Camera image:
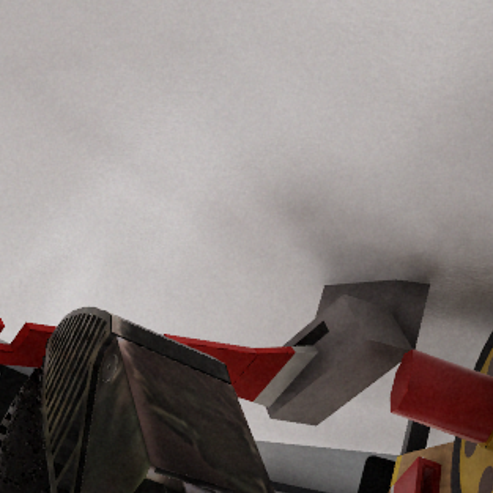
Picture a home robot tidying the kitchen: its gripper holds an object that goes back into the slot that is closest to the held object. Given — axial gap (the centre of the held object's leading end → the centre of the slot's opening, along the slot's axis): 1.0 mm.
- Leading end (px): (291, 376)
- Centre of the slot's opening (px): (296, 350)
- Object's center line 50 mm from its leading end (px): (199, 365)
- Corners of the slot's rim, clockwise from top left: (266, 368), (323, 320), (329, 331), (271, 379)
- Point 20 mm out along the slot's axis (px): (258, 341)
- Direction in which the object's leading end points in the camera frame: [0.69, 0.24, 0.68]
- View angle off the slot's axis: 40°
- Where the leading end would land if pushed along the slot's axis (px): (292, 377)
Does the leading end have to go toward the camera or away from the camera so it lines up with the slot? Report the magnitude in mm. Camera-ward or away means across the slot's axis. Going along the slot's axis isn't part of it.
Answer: 0 mm
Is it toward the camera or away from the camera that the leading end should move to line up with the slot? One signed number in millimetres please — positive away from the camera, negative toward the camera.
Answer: 0
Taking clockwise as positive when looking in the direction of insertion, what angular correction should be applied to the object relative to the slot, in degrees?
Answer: 11°
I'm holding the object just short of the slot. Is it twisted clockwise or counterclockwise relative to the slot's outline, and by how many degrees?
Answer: Counterclockwise, 11 degrees.
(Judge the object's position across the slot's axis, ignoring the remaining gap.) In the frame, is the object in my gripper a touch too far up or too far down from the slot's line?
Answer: down
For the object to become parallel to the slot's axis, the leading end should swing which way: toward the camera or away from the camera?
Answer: Toward
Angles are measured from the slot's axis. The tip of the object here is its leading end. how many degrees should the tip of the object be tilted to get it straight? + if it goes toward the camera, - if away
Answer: +8°
